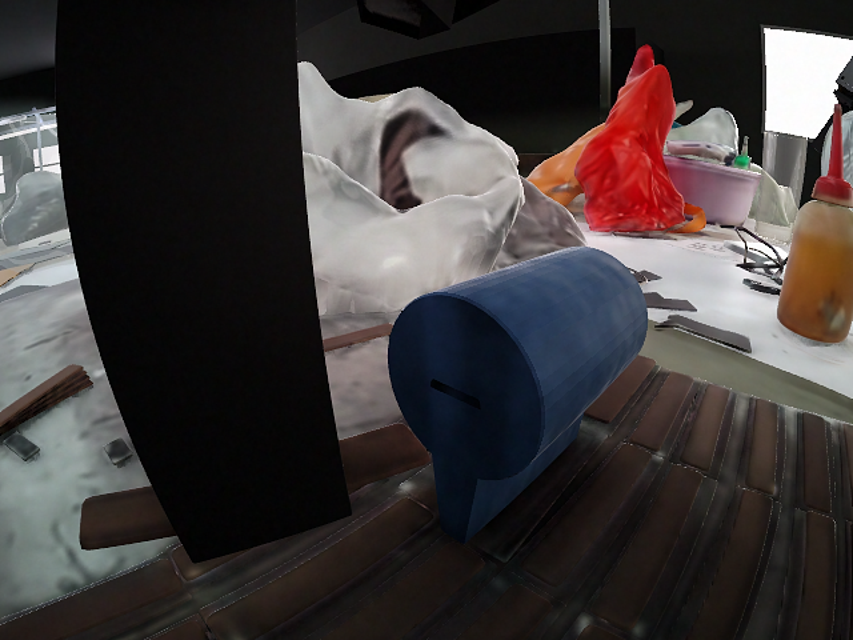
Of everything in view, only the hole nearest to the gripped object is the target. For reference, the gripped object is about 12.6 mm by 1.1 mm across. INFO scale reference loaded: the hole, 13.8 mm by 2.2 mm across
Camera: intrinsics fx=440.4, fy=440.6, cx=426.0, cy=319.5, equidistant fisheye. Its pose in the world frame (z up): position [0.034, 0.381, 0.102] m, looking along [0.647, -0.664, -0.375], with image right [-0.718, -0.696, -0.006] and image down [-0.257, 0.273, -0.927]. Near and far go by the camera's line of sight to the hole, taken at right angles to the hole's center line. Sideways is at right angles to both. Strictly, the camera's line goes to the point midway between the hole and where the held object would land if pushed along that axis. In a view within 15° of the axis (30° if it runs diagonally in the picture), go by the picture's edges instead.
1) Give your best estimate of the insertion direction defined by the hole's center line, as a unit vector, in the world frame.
[0.00, -1.00, 0.00]
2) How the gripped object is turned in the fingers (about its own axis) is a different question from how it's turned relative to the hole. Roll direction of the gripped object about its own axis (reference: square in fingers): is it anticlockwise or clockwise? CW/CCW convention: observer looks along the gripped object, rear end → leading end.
Clockwise
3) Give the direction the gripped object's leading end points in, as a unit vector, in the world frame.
[-0.28, -0.96, -0.02]
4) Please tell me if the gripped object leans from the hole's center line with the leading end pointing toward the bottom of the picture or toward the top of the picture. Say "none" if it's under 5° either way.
Down
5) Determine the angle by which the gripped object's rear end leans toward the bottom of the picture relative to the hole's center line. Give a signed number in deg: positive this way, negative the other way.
-12
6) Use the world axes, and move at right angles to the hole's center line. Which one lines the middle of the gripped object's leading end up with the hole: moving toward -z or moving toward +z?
+z
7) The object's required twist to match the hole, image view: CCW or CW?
CCW
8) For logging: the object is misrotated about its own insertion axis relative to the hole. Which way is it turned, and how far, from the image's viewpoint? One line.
clockwise 5 degrees
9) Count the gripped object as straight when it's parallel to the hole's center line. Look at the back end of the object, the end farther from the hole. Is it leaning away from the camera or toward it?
Away
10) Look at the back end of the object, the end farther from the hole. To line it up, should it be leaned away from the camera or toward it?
Toward it
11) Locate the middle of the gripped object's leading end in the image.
(418, 439)
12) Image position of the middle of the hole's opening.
(454, 393)
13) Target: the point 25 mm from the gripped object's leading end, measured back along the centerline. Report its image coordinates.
(290, 476)
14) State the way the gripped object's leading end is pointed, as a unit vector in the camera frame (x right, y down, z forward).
[0.87, -0.17, 0.46]
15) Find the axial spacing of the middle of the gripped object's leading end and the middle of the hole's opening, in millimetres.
12
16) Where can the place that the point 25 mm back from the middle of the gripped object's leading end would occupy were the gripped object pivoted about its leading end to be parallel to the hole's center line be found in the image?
(308, 503)
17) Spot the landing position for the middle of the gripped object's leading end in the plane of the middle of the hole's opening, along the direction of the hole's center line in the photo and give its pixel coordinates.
(460, 412)
